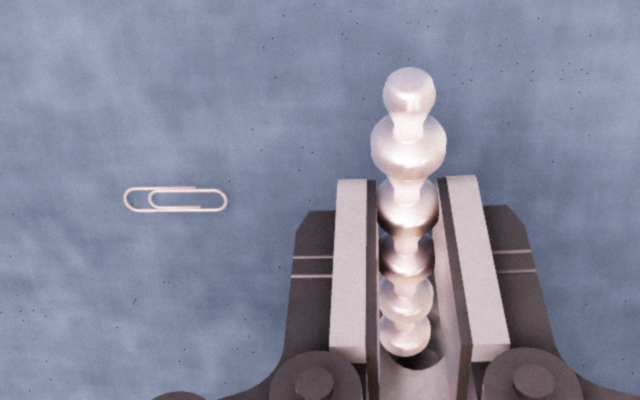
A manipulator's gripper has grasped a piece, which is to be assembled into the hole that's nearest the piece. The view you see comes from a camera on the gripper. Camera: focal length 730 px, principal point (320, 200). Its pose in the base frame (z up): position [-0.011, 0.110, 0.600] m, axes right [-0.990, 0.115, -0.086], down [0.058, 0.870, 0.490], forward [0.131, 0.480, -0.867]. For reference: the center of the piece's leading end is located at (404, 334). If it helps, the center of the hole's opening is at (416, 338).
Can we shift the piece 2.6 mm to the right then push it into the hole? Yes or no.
No. Swing the piece's tail end 4 degrees to the left and 8 degrees nearer to the camera, pivoting on its leading end. Then make that move, and guide it straight in.
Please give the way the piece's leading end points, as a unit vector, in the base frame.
[0.06, 0.91, -0.41]
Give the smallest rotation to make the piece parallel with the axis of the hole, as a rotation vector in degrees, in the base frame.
[-8, 2, 3]
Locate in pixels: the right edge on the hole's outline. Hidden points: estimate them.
(448, 335)
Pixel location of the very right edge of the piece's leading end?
(429, 332)
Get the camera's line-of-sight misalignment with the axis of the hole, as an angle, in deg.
17
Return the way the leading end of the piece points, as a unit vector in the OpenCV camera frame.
[0.08, 0.59, 0.80]
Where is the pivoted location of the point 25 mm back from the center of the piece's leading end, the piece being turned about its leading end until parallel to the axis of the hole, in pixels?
(398, 295)
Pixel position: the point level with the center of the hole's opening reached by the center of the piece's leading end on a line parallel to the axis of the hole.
(404, 337)
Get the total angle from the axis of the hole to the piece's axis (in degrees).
9
